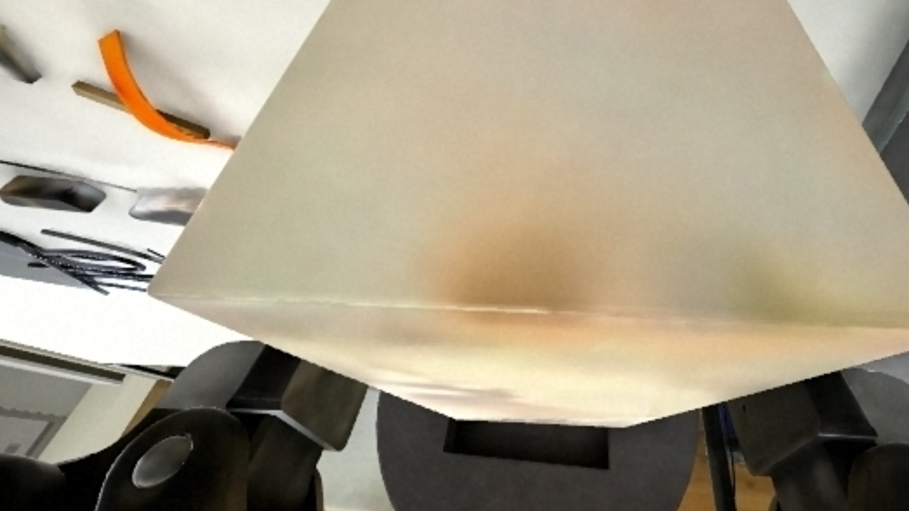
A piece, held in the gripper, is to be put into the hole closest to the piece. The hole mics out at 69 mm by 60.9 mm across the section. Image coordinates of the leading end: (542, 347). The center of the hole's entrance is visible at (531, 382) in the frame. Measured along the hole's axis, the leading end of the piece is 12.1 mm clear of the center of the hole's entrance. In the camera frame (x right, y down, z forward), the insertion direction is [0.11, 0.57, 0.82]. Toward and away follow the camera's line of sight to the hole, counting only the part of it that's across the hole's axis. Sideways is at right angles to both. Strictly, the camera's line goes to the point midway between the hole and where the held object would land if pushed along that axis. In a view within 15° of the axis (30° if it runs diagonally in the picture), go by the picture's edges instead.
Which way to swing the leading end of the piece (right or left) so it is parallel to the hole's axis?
Right
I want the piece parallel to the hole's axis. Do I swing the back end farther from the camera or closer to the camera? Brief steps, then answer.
Leading end at (542, 347)
50 mm back along its center line: (544, 309)
If it were straight, that would be at (528, 299)
The difference has a component of 14.5 px closer to the camera
At about 2.83 px/mm, that's 14.5 / 2.83 = 5.1 mm
Its back end leans asin(5.1 / 50) = 6° that way, so its leading end points farther from the camera
Answer: Farther
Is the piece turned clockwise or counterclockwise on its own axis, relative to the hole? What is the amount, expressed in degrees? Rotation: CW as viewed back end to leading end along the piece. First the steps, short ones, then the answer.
Across its leading end, its midline runs from (465, 344) to (619, 350)
Matched to the hole, that would run from (466, 340) to (619, 354)
So it's rolled about 3° counterclockwise
Answer: 3° counterclockwise
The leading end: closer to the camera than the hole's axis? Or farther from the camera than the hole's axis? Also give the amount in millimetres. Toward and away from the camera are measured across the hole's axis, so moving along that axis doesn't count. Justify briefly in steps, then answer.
Leading end at (542, 347), hole at (531, 382)
Gap along the axis ≈ 12.1 mm
Pushed straight in, it lands at (544, 355)
Its miss has a component of 19.2 px farther from the camera
Scale that way ≈ 2.21 px/mm
Offset = 19.2 / 2.21 = 8.7 mm
Answer: 8.7 mm farther
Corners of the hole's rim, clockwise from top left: (470, 314), (607, 321), (610, 470), (442, 452)
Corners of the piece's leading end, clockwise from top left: (474, 281), (614, 287), (625, 427), (455, 419)
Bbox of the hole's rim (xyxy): [442, 314, 610, 470]
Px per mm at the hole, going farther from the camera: 2.3
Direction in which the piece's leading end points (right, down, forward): [0.00, 0.51, 0.86]
